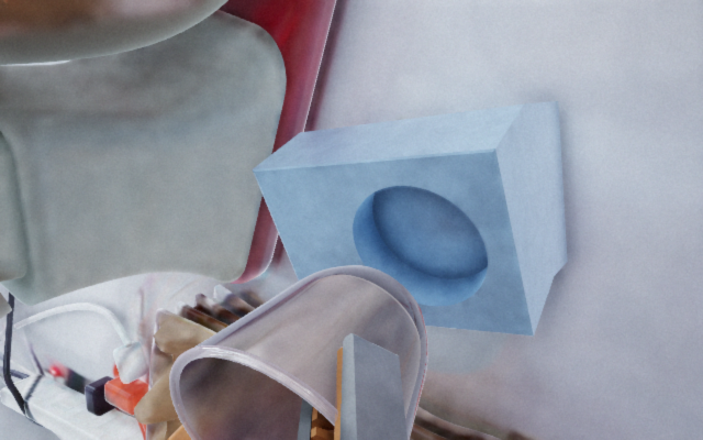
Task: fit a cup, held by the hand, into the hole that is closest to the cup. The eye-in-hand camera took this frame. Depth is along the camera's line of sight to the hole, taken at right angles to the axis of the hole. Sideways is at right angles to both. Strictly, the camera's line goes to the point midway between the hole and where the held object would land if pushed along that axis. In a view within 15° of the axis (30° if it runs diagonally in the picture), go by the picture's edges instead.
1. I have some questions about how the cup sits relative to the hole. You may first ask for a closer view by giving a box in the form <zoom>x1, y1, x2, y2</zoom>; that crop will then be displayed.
<zoom>140, 30, 550, 440</zoom>
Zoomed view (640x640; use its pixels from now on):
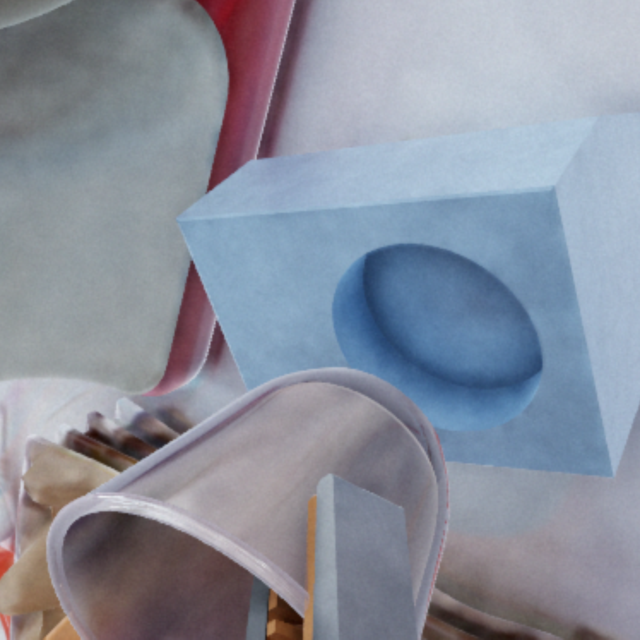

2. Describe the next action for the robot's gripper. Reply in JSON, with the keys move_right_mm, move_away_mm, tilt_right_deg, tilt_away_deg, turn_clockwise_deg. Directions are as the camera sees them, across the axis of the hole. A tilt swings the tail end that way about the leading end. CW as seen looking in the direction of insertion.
{"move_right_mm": 0.4, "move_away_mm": -5.2, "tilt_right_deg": 1, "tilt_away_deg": 0, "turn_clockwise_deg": 0}

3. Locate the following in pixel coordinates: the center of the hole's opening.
(431, 342)

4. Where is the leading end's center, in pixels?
(364, 437)

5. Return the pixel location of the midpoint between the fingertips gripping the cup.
(330, 518)

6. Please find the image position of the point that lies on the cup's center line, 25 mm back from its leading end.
(309, 514)

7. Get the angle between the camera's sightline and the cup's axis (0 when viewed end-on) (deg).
49.8°

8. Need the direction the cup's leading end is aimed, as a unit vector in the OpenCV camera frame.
[0.48, -0.51, 0.72]

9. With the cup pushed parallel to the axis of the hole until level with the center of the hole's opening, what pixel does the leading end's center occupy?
(421, 354)
